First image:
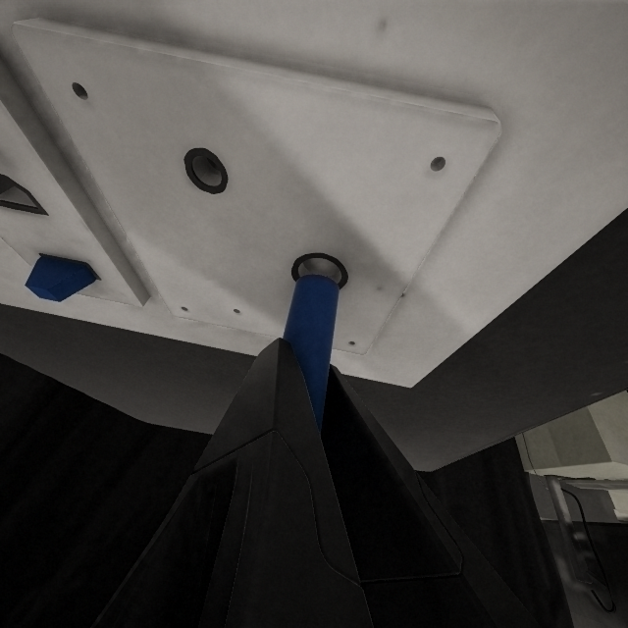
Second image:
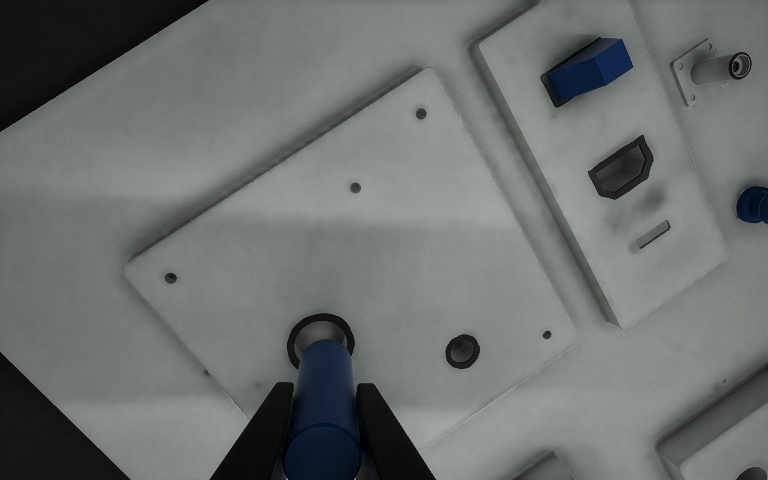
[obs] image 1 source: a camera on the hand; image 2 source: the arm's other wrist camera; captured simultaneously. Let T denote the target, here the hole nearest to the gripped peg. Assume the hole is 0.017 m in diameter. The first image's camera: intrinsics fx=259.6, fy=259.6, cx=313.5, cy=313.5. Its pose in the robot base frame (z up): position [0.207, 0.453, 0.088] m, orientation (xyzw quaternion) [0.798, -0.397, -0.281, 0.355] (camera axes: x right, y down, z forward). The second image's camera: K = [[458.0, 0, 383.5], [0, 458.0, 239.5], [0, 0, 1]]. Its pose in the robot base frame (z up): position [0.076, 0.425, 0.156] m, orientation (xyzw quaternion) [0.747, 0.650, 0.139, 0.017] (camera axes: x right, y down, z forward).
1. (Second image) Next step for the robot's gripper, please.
Swing the gripped peg's rear end 4° right and 5° away from the camera, pivoting on its leading end. Move the gripped peg 0.8 mm left and 2.2 mm towards the camera. Then slide it straight in.
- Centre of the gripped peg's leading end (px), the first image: [317, 287]
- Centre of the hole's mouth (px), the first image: [319, 275]
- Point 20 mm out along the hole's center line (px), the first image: [310, 316]
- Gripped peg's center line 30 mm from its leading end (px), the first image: [302, 366]
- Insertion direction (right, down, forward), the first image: [0.17, -0.79, 0.59]
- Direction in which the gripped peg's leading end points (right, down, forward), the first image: [0.16, -0.85, 0.50]
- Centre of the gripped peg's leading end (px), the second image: [326, 363]
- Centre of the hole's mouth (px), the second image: [321, 345]
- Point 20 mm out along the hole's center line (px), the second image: [324, 375]
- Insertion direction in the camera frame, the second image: [-0.19, -0.21, 0.96]
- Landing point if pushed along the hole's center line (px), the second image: [324, 351]
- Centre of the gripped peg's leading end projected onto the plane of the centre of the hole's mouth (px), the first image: [321, 270]
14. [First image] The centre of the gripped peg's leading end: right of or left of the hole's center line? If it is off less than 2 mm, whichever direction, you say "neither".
neither
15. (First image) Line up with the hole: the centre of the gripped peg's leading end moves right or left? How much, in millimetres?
Left, 0.2 mm
